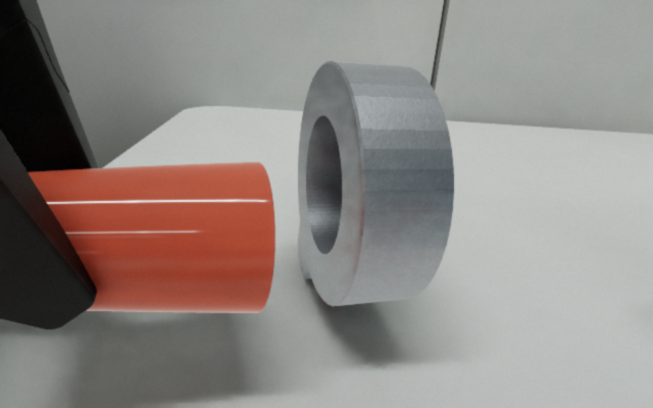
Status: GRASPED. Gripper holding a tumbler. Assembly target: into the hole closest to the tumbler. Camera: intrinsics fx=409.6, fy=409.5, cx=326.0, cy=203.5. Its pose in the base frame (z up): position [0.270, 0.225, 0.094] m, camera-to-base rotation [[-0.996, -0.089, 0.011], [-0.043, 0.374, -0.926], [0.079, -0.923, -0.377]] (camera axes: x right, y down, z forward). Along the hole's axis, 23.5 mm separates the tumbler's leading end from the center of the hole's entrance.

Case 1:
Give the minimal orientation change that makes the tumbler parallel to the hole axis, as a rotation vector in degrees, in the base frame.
[-1, 4, -5]

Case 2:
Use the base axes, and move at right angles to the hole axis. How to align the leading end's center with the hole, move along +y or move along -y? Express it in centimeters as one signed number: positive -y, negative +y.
2.08

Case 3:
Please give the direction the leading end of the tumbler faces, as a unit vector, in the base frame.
[-0.92, -0.38, -0.08]

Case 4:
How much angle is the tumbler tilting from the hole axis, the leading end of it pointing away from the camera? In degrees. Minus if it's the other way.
6

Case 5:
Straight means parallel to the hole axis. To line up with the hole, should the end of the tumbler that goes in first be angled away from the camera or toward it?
toward

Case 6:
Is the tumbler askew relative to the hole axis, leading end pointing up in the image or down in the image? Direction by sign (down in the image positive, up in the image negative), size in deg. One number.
2

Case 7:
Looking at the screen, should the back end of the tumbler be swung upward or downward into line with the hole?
downward

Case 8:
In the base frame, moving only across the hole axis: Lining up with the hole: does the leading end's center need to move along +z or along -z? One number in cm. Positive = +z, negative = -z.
0.66

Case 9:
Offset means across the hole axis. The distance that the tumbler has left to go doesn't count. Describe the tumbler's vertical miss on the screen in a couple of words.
Too far down

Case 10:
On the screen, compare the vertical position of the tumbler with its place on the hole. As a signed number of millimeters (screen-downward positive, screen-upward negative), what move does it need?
-14.7 mm

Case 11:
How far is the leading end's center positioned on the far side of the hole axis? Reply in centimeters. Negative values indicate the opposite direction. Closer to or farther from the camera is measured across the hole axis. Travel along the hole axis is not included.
-1.74

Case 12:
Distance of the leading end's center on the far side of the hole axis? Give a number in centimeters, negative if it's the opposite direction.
-1.74

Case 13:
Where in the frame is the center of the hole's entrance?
(321, 185)

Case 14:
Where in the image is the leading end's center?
(256, 236)

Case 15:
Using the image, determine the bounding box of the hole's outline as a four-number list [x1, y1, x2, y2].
[306, 115, 342, 254]

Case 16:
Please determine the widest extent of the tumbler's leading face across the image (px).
150 px

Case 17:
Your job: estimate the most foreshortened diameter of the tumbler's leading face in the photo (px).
33 px

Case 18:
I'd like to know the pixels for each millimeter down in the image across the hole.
3.0

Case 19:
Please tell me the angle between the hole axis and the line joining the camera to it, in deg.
75°

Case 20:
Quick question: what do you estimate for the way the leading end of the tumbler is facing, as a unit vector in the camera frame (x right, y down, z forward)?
[0.93, 0.01, 0.37]

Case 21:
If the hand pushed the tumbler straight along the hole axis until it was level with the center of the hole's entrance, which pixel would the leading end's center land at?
(337, 232)

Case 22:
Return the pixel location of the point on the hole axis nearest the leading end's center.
(249, 186)

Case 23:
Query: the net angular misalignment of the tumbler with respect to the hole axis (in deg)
7°
